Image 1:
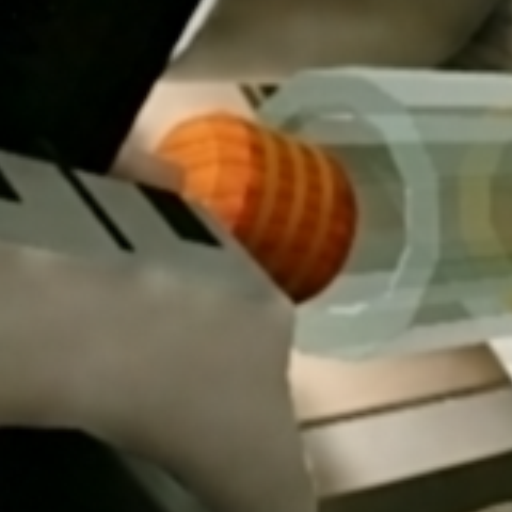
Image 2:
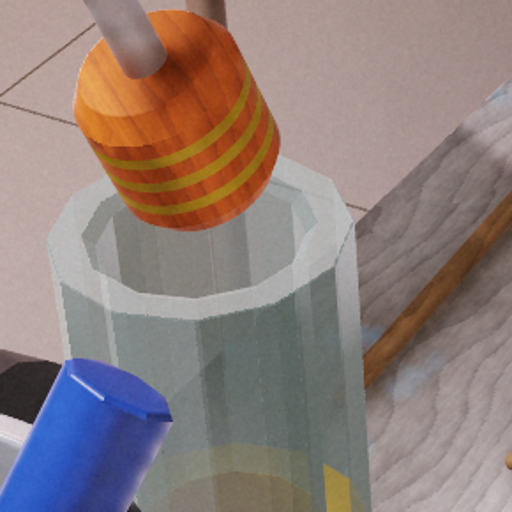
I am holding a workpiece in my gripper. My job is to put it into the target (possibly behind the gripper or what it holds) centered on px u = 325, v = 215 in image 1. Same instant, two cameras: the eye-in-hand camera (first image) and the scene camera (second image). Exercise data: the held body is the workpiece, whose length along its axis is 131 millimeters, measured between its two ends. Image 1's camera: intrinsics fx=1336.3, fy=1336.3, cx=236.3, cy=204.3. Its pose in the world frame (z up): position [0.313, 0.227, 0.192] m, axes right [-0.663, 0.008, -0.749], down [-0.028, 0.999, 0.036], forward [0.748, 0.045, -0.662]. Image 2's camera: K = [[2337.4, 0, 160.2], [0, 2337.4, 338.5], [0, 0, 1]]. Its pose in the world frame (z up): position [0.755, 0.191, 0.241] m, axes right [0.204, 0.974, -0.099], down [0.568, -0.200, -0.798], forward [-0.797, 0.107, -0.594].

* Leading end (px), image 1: [312, 236]
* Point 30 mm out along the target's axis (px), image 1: [178, 223]
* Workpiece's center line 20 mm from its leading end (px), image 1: [206, 198]
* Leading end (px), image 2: [208, 178]
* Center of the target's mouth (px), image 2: [199, 229]
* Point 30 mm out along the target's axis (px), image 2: [180, 58]
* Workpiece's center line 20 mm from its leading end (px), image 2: [159, 89]
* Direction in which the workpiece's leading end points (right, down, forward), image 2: [0.37, 0.60, 0.70]
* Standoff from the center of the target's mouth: 6.4 mm
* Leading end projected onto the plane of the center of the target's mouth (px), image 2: [212, 213]
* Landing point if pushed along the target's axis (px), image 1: [341, 234]
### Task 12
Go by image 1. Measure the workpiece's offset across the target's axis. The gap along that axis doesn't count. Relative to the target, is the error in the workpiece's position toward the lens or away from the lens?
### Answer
Toward the lens
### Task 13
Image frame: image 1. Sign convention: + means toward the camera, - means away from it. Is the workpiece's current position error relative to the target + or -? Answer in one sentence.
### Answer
The error is +.
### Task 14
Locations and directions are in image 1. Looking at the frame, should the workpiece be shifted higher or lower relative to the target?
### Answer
Higher
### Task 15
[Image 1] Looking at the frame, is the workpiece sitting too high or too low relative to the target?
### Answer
Too low
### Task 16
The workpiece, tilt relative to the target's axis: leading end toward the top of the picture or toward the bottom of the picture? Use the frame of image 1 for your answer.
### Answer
Down
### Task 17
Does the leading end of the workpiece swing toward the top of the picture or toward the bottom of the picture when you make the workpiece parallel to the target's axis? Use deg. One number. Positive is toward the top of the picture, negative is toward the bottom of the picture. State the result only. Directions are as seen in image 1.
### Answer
19
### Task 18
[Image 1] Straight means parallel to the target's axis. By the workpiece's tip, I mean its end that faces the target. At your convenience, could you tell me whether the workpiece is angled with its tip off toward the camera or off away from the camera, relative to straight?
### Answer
Toward
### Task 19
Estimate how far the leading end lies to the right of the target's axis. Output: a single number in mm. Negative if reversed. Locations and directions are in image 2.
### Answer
2.3
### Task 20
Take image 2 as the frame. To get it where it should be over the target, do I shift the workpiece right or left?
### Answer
left
